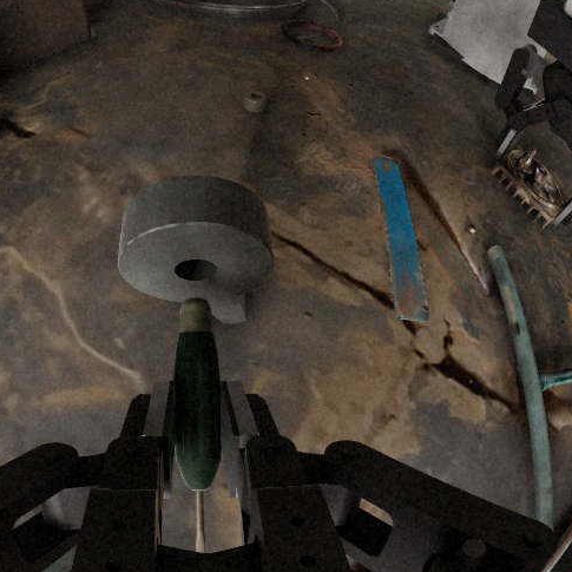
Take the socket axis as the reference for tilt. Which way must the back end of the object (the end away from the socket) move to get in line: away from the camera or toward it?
Toward it

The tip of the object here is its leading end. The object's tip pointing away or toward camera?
toward

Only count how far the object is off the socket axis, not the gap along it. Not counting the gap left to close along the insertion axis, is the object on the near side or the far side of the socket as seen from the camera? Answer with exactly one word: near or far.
far

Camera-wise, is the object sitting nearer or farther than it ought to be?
farther
